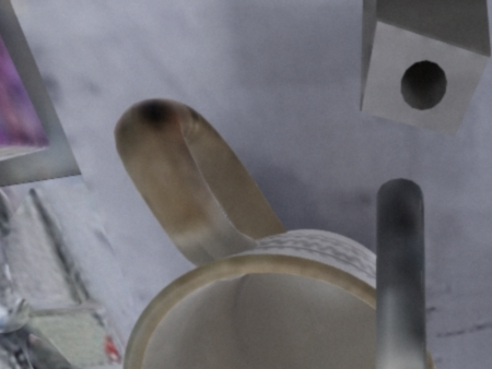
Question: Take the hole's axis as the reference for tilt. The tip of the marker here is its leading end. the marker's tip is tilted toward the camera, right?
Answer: yes
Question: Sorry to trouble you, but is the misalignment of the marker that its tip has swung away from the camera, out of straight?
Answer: No
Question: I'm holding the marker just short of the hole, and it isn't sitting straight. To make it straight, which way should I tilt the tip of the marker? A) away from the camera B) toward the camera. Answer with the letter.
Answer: A
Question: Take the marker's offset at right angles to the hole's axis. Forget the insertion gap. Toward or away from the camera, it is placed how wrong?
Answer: Too much toward the camera
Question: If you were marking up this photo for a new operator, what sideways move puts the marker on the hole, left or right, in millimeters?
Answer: Right, 5.1 mm
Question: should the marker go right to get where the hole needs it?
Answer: yes
